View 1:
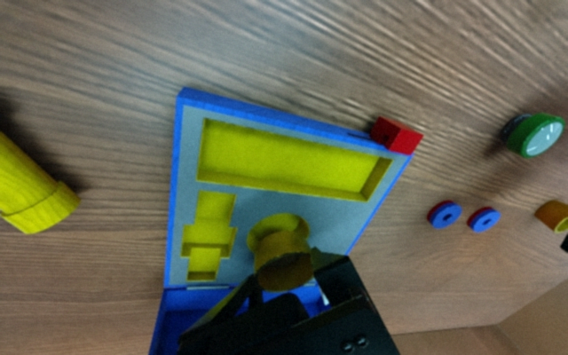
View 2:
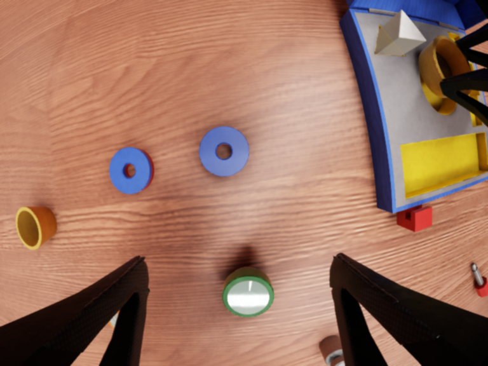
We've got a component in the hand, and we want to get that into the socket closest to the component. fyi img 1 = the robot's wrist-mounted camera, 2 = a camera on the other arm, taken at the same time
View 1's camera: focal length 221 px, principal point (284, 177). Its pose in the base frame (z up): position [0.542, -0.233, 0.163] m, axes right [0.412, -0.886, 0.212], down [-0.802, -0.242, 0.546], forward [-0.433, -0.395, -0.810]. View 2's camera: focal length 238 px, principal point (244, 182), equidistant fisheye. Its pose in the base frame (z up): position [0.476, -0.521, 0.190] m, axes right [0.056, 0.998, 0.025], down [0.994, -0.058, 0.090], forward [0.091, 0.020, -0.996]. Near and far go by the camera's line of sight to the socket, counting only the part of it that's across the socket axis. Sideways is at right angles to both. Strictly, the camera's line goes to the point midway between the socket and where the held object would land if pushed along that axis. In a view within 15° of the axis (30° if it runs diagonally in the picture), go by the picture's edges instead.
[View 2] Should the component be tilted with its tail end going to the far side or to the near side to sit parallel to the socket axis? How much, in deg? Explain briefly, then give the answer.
If it were straight, the component would be seen about 52° from end-on
It's seen about 52° from end-on
Its tail end leans 52 - 52 = 0°
Final answer: 0°
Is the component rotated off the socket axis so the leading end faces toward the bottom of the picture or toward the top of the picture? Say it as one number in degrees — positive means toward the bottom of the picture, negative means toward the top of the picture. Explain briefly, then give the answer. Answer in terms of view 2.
Leading end at (436, 73)
20 mm back along its center line: (450, 66)
If it were straight, that would be at (450, 67)
The difference has a component of 0.5 px toward the top of the picture
At about 1.12 px/mm, that's 0.5 / 1.12 = 0.4 mm
Its tail end leans asin(0.4 / 20) = 1° that way, so its leading end points toward the bottom of the picture
Final answer: 1
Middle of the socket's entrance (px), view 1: (279, 237)
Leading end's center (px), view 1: (281, 248)
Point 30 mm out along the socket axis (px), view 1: (286, 265)
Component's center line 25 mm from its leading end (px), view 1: (287, 272)
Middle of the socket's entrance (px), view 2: (440, 85)
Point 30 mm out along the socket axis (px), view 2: (462, 78)
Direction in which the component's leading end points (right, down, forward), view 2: [0.00, -0.08, 1.00]
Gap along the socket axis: 3.1 mm
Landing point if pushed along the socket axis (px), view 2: (434, 73)
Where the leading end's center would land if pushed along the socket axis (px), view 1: (280, 246)
